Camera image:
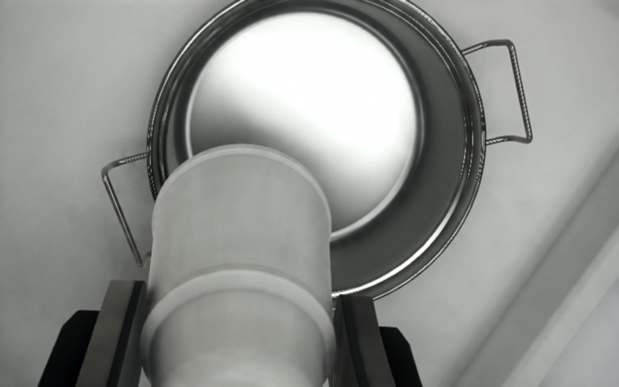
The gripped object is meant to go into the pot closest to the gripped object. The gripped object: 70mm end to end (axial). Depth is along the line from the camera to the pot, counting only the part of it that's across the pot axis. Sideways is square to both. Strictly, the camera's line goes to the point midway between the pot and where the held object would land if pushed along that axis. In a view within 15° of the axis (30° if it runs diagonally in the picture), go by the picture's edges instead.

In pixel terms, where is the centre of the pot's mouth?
[322, 157]
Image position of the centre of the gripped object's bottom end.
[242, 224]
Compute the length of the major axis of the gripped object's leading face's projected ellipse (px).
177 px
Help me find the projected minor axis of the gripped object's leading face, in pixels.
153 px
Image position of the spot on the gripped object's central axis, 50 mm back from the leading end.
[238, 351]
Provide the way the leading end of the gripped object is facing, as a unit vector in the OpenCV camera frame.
[-0.07, -0.46, 0.89]
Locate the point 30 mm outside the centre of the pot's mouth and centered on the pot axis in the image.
[343, 186]
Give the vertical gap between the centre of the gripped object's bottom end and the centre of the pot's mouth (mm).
20.8 mm
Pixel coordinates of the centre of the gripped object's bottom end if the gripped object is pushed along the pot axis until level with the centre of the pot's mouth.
[238, 200]
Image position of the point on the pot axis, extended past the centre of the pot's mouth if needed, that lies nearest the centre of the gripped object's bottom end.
[336, 176]
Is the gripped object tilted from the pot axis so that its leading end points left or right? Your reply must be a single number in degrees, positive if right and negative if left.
8
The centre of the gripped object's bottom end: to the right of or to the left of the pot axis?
Left
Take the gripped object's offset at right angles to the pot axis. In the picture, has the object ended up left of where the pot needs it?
Yes
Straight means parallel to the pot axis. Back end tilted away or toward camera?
away
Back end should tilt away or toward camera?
toward
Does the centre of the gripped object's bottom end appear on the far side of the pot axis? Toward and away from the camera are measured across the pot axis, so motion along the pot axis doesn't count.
Yes
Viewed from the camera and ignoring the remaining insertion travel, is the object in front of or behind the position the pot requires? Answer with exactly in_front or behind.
behind
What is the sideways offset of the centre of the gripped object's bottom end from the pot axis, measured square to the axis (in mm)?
27.3 mm
